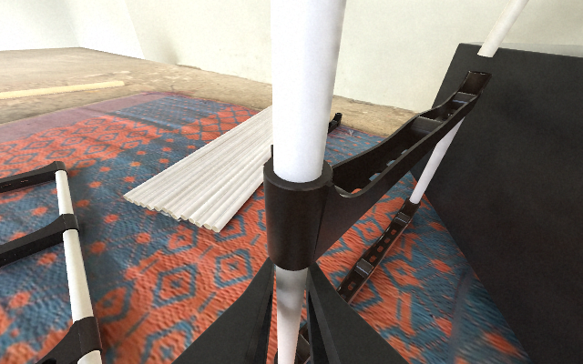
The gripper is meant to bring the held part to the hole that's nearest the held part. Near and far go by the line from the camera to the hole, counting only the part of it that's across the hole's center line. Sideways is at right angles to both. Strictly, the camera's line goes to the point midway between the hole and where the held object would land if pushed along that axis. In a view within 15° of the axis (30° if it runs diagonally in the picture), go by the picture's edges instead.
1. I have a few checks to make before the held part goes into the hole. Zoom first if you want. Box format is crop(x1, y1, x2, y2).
crop(430, 0, 530, 100)
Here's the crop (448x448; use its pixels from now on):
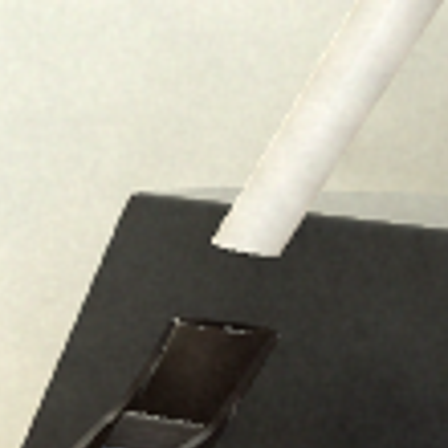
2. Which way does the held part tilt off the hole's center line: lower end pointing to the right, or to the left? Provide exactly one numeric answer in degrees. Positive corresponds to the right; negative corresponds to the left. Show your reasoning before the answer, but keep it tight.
Lower end at (244, 248)
30 mm back along its center line: (347, 83)
If it were straight, that would be at (328, 82)
The difference has a component of 19.5 px to the right
At about 6.13 px/mm, that's 19.5 / 6.13 = 3.2 mm
Its tail end leans asin(3.2 / 30) = 6° that way, so its lower end points to the left
=> -6
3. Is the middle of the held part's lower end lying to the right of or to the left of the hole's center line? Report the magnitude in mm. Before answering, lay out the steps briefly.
Lower end at (244, 248), hole at (225, 326)
Gap along the axis ≈ 15.5 mm
Pushed straight in, it lands at (206, 323)
Its miss has a component of 18.8 px to the left
Scale that way ≈ 5.12 px/mm
Offset = 18.8 / 5.12 = 3.7 mm
=> left, 3.7 mm
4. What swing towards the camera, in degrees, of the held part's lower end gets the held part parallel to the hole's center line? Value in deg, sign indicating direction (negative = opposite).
2
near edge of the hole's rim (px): (223, 329)
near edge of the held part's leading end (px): (242, 251)
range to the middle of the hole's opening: 32.0 cm
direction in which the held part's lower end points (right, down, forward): [-0.09, 0.74, 0.67]
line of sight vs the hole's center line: 84°
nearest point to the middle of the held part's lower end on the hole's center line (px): (264, 250)
